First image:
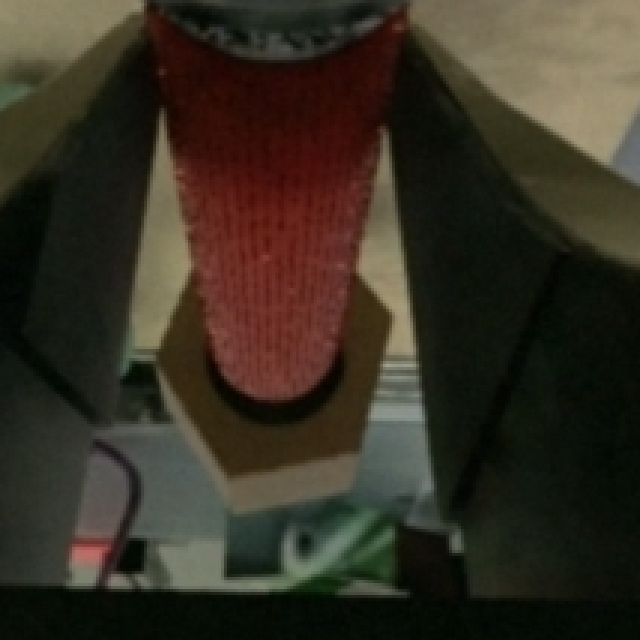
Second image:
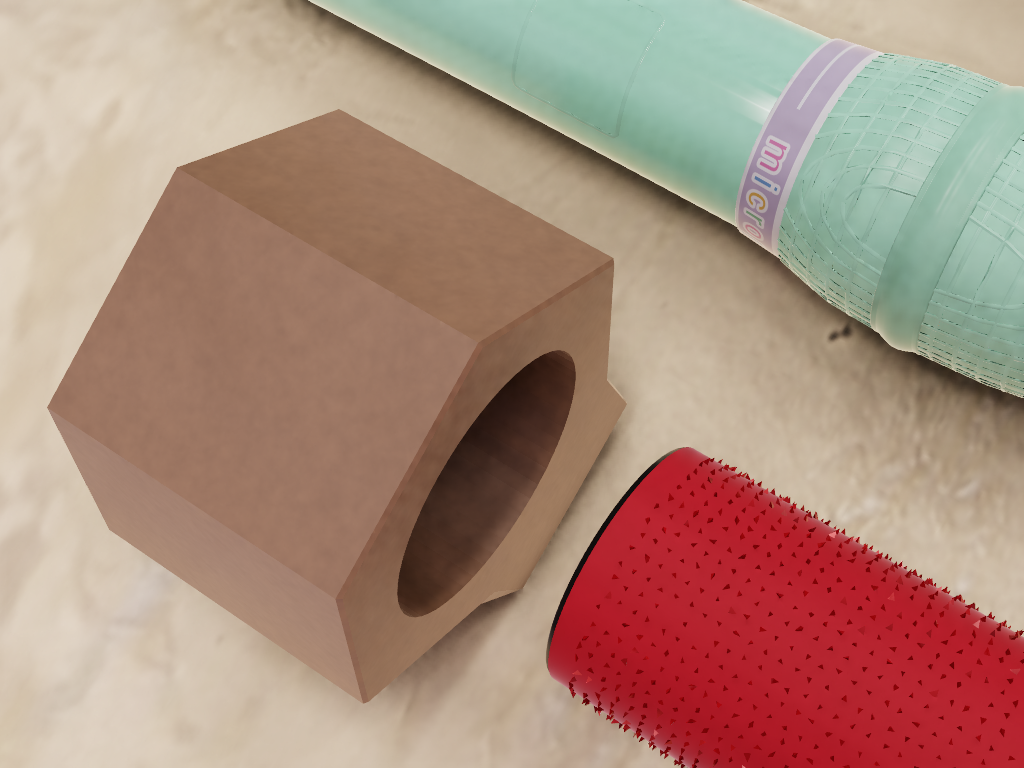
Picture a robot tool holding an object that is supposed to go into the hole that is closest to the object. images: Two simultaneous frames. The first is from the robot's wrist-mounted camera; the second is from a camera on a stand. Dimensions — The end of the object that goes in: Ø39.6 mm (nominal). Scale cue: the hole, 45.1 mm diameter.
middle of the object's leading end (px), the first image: [274, 323]
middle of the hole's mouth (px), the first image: [275, 337]
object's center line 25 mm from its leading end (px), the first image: [274, 296]
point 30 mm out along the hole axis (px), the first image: [275, 303]
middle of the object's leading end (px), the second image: [620, 560]
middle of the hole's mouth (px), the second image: [490, 485]
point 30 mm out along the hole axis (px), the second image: [663, 591]
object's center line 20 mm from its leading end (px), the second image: [741, 635]
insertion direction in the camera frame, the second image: [-0.82, -0.48, 0.31]
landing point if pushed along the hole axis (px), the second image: [486, 479]
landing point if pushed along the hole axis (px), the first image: [274, 348]
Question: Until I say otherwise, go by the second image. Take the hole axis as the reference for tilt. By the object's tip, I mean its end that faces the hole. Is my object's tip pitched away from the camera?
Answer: Yes.
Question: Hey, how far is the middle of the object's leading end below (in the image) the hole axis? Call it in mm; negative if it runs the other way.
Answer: -0.5
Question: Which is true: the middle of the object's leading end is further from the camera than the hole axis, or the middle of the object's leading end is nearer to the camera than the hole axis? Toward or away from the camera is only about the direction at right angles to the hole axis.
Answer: nearer
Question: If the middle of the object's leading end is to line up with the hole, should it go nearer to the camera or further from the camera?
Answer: further
